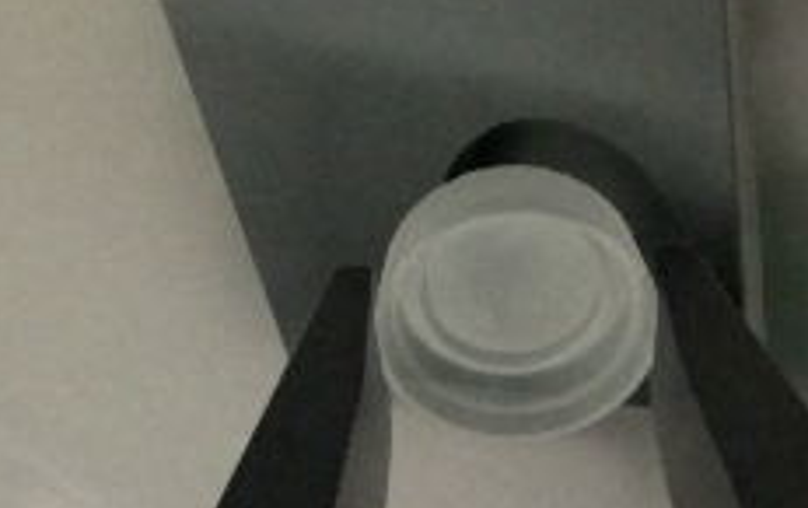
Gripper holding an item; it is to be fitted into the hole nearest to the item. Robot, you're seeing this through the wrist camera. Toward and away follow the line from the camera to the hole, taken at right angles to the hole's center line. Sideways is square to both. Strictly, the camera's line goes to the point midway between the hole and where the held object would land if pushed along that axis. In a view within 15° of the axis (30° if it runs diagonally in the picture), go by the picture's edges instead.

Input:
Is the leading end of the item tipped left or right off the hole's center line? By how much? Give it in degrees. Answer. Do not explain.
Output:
24° left
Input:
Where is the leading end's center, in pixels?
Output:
(510, 278)
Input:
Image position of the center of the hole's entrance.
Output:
(549, 242)
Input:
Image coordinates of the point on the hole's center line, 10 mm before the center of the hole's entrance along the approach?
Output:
(517, 279)
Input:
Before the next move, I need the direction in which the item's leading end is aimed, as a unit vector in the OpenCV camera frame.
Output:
[-0.02, -0.56, 0.83]
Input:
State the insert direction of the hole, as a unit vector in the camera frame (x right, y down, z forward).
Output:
[0.45, -0.48, 0.75]
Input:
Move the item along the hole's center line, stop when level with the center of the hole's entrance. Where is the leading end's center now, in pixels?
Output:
(545, 239)
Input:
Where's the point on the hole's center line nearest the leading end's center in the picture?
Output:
(515, 281)
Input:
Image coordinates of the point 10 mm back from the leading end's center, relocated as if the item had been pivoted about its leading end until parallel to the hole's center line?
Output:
(472, 321)
